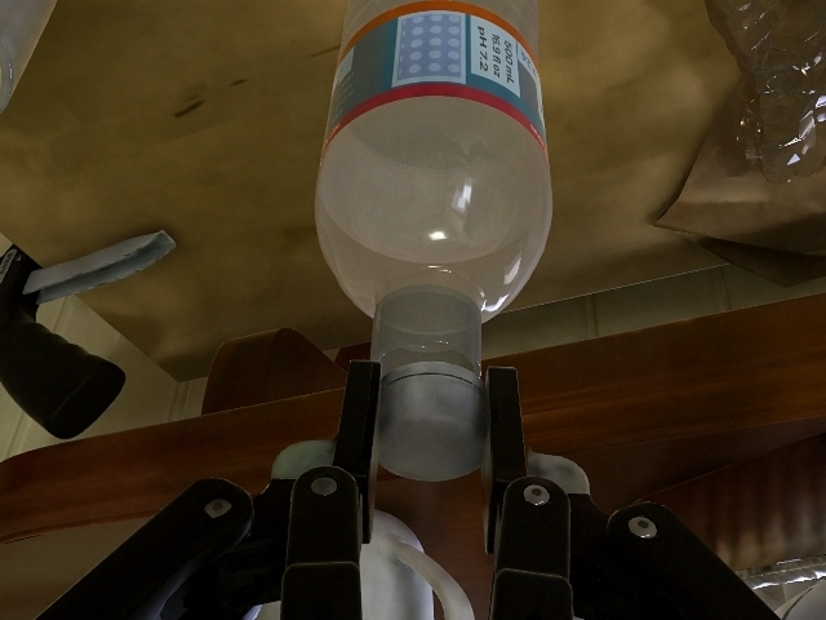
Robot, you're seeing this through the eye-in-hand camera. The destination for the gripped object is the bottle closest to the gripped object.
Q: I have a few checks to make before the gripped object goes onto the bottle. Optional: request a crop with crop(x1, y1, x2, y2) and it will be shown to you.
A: crop(350, 290, 560, 500)
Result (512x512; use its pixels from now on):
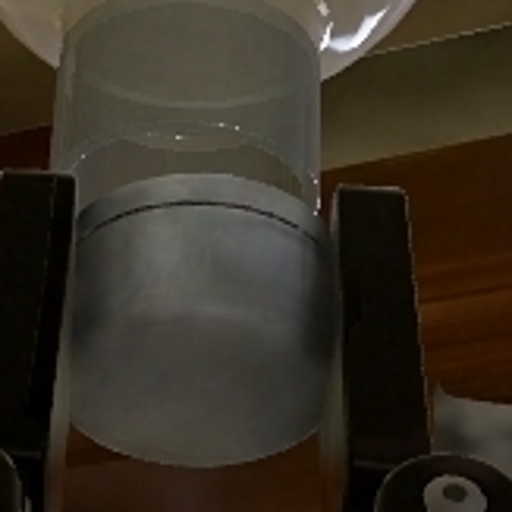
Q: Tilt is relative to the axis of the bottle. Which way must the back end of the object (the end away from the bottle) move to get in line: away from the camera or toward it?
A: Away from the camera
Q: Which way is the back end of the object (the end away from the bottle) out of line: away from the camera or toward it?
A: Toward it
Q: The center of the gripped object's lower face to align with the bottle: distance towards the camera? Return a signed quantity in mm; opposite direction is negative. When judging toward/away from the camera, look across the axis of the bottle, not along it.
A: 2.6
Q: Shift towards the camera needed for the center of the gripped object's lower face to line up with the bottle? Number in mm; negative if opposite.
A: 2.6
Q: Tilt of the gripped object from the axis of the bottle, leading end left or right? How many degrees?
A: Left, 1.3°
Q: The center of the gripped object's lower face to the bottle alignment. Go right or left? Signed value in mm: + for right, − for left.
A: -1.7
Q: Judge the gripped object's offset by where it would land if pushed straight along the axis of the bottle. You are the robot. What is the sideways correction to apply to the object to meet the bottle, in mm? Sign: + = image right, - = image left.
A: -1.7 mm
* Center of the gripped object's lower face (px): (198, 259)
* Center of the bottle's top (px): (183, 201)
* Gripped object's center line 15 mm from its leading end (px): (196, 393)
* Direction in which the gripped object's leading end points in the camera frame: [0.03, -0.73, 0.69]
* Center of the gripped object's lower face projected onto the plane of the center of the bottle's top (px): (200, 217)
